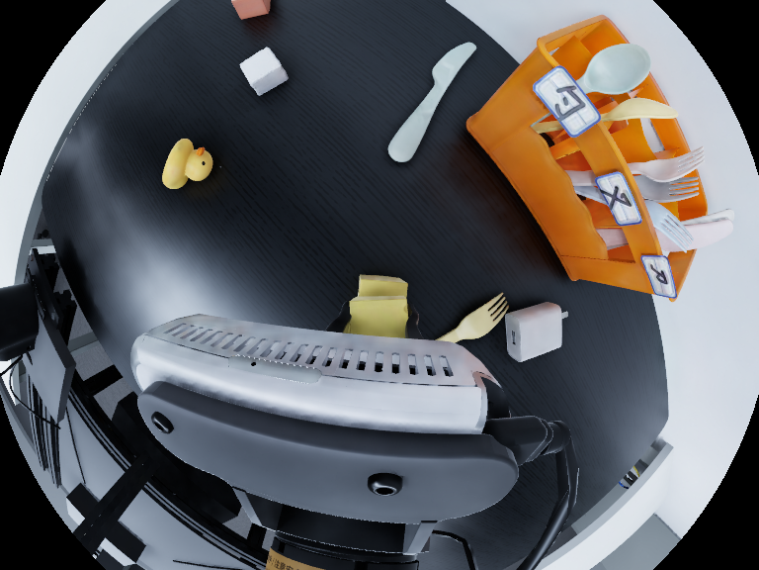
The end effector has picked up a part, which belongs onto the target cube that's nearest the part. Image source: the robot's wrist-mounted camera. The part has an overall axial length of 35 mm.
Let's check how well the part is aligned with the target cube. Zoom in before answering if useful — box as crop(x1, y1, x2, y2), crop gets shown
crop(330, 270, 440, 380)
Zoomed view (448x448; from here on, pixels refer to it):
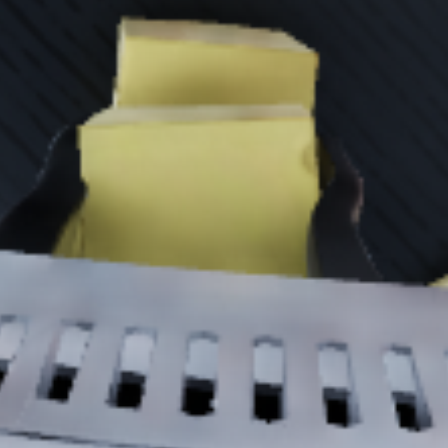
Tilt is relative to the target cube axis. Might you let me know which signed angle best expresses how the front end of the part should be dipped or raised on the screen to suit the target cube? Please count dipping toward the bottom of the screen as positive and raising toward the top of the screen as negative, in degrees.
-6°
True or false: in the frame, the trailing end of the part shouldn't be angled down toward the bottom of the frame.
False
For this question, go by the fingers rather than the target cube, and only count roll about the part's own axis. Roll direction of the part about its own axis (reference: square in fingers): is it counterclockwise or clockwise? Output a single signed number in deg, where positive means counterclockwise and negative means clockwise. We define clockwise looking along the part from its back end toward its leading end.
+7
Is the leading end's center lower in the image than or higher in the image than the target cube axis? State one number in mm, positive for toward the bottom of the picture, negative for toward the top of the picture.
+10
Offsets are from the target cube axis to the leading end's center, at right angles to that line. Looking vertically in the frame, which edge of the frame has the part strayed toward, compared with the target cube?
The bottom edge
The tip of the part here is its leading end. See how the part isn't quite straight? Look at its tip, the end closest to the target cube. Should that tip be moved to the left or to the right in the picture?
Left
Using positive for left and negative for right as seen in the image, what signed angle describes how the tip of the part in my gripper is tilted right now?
-5°
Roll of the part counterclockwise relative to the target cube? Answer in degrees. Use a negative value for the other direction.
+7
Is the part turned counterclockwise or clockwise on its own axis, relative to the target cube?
Counterclockwise
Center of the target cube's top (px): [212, 140]
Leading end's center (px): [209, 201]
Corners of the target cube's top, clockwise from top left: [123, 34], [320, 53], [296, 241], [105, 225]
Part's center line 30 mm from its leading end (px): [204, 233]
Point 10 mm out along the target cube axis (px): [216, 153]
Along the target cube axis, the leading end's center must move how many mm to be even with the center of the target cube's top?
Unclear from nearly end-on: roughly 0 to 10 mm. A look from the side would help.
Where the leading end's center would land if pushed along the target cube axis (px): [207, 194]
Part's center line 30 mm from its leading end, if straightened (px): [223, 254]
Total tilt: 8°
